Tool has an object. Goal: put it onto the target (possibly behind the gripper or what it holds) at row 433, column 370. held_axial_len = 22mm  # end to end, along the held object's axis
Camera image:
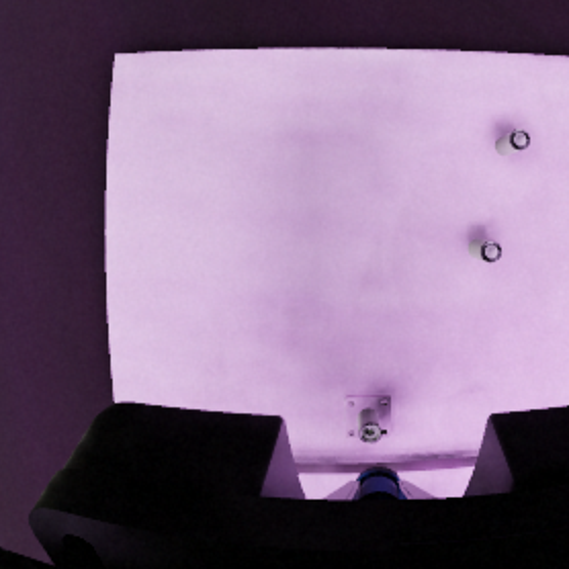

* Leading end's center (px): [378, 484]
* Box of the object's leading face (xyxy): [355, 465, 401, 502]
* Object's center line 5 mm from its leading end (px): [378, 492]
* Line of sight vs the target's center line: 24 deg
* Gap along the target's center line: 26.4 mm
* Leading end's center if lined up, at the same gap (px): [375, 466]
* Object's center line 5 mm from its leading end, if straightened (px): [379, 492]
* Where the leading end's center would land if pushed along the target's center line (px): [372, 449]

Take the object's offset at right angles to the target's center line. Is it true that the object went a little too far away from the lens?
Yes

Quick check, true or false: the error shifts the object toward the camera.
False
